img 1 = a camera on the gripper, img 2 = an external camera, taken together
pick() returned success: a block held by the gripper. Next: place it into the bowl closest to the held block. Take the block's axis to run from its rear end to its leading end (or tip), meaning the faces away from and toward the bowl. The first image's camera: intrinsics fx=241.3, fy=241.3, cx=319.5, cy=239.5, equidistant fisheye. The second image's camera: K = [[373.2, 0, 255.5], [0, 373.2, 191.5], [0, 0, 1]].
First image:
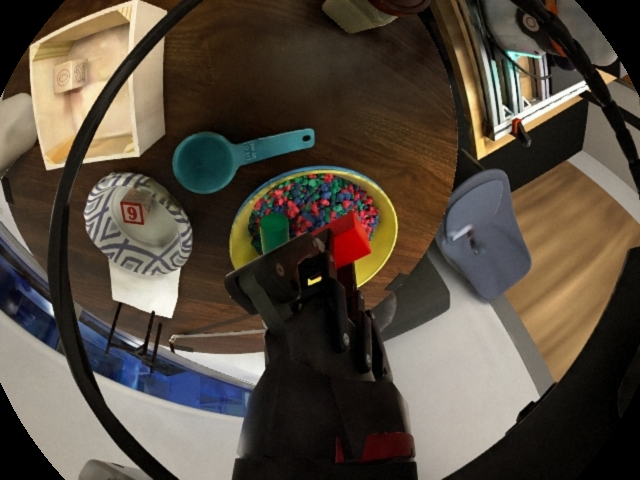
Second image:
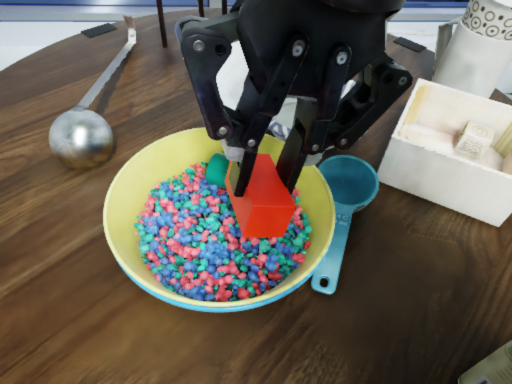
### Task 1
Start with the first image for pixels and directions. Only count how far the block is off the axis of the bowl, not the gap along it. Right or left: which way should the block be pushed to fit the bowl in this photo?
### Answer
It should be pushed to the left.
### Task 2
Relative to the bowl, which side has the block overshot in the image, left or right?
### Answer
Right
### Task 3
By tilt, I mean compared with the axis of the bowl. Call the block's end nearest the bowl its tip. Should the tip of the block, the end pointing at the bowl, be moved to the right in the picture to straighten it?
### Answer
No
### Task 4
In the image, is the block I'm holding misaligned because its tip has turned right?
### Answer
Yes
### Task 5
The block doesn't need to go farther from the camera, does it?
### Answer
Yes, it does.
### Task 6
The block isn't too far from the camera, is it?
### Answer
No, it isn't.
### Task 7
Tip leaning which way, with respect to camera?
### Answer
Away from the camera.
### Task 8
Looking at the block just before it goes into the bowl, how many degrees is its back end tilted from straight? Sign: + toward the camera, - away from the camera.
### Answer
+11°
